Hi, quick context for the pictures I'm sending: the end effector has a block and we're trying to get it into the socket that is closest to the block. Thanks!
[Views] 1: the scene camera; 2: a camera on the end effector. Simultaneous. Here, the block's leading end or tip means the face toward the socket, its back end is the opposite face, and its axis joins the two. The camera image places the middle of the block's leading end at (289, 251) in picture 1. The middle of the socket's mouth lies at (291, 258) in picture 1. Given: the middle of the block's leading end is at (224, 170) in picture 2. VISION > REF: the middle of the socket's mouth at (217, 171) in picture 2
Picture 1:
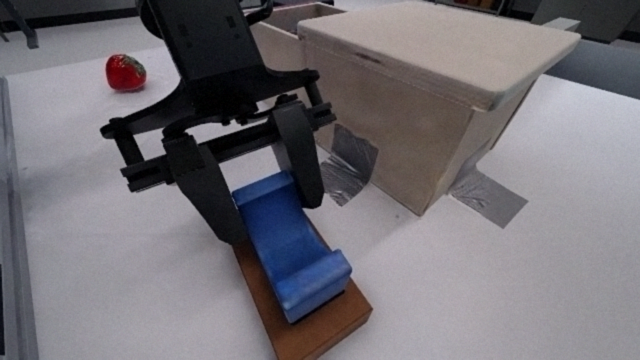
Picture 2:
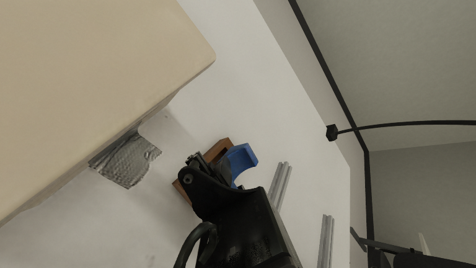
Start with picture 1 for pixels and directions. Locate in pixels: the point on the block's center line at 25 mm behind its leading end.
(286, 230)
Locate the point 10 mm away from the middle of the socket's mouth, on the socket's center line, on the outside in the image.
(290, 249)
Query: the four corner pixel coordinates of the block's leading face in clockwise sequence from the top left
(242, 219), (289, 198), (345, 289), (290, 325)
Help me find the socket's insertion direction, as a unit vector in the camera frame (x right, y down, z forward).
[-0.02, 0.71, 0.71]
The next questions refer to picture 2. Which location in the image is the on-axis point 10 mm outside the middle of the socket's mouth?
(221, 170)
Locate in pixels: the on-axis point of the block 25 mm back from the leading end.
(239, 168)
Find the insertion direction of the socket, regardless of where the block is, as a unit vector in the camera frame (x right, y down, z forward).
[-0.64, 0.21, 0.74]
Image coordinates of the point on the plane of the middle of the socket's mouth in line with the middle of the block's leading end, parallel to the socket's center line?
(219, 170)
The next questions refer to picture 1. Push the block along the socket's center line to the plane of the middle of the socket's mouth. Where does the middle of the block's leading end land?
(291, 262)
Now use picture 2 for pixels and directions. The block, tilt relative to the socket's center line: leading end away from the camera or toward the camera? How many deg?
toward, 7°
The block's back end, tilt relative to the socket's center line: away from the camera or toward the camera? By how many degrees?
away, 7°
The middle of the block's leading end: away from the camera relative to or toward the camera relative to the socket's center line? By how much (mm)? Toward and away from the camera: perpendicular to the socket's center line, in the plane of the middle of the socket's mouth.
away, 2.4 mm
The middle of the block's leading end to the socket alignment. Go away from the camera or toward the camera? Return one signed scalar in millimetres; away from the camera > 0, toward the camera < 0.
-2.4
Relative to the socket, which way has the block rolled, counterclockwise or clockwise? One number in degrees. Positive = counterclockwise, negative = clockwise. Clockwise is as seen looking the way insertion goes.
-1
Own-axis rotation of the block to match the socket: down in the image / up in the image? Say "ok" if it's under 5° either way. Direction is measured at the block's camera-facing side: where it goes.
ok
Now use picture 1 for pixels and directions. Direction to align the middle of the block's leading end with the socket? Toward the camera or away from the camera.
away
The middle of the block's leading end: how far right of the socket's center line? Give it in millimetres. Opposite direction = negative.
-0.7
